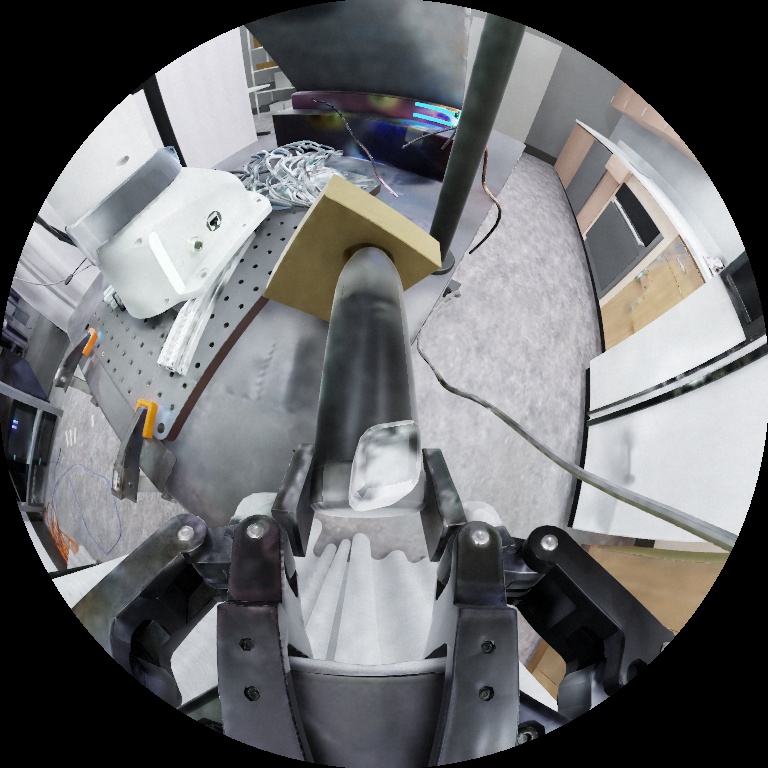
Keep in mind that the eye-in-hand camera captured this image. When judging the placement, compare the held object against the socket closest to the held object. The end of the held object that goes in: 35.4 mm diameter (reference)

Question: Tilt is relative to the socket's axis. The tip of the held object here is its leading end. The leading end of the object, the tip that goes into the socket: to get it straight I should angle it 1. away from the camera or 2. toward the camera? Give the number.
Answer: 2

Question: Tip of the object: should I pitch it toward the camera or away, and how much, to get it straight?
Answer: Toward, 15°

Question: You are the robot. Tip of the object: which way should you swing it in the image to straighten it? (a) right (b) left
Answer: a

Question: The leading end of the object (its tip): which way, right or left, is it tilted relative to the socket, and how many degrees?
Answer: Left, 3°

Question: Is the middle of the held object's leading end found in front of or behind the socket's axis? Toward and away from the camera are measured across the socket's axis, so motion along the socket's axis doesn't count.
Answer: In front

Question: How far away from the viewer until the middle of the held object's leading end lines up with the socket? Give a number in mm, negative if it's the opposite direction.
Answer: 4
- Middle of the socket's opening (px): (367, 263)
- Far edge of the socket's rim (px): (364, 280)
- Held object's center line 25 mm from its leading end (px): (369, 282)
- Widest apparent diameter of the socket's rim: 54 px
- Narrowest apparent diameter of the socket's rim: 37 px
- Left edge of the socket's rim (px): (340, 260)
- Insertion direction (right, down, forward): [0.06, -0.94, 0.33]
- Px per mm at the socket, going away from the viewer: 1.0
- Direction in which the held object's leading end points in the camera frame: [-0.03, -0.83, 0.55]
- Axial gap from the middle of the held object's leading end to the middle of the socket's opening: 3 mm
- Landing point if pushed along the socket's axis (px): (370, 259)
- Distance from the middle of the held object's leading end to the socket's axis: 5 mm
